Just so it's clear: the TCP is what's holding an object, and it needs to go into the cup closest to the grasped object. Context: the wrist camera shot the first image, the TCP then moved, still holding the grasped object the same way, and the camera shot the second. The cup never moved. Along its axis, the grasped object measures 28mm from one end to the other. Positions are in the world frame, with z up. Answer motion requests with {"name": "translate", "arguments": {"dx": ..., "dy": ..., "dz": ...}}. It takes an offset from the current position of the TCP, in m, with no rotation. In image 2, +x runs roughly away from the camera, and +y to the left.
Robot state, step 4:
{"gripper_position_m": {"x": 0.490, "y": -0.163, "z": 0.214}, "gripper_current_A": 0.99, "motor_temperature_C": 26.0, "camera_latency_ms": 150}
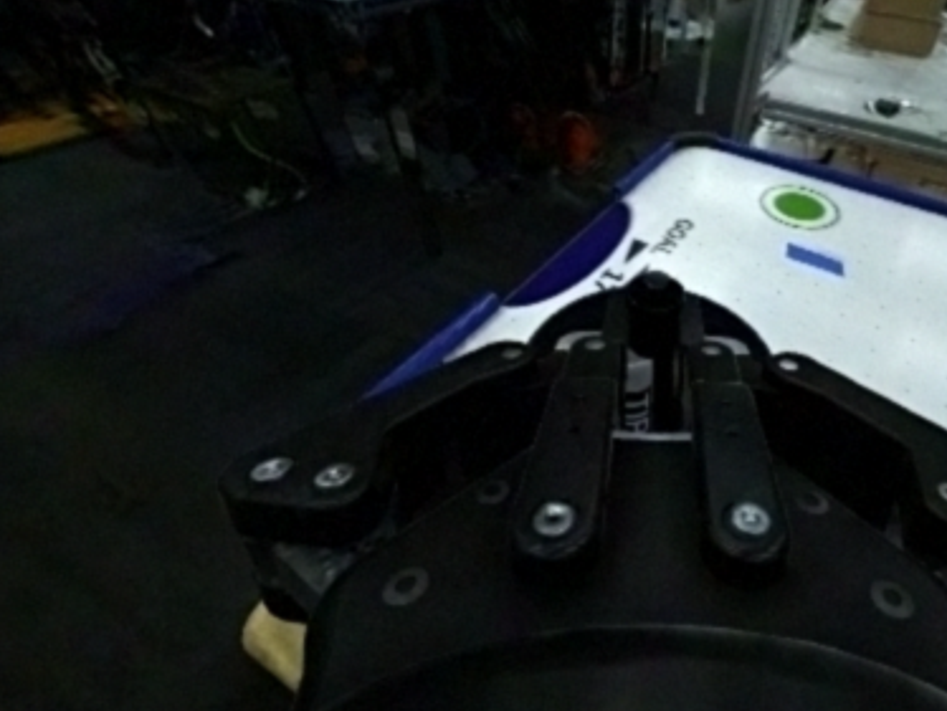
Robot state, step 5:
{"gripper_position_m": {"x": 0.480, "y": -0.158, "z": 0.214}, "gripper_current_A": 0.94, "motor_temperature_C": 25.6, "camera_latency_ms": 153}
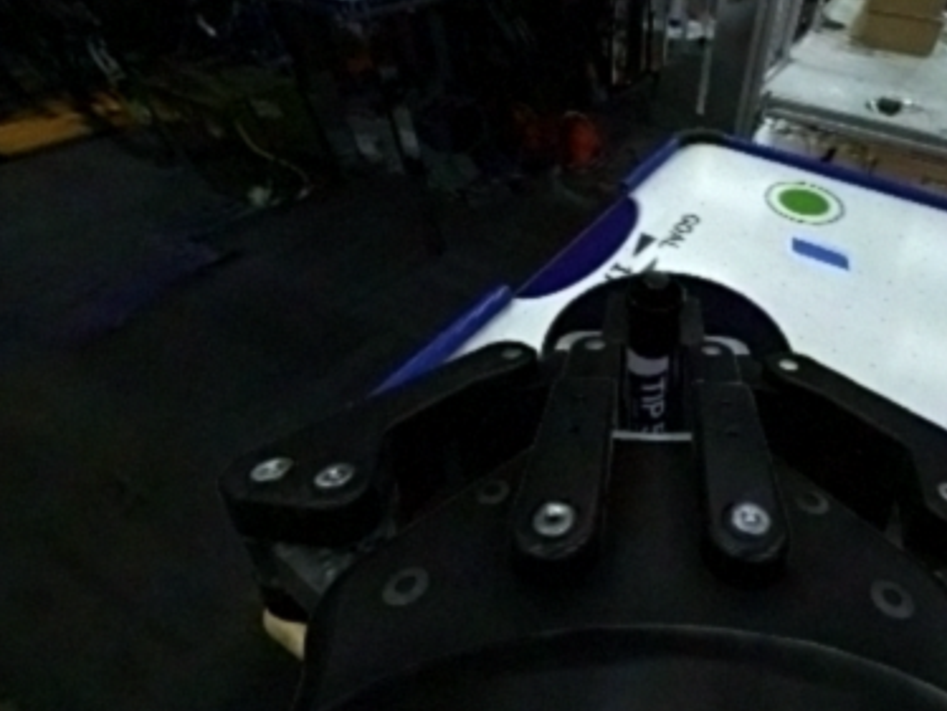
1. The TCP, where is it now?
{"x": 0.480, "y": -0.158, "z": 0.214}

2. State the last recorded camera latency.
153 ms

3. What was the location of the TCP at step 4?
{"x": 0.490, "y": -0.163, "z": 0.214}
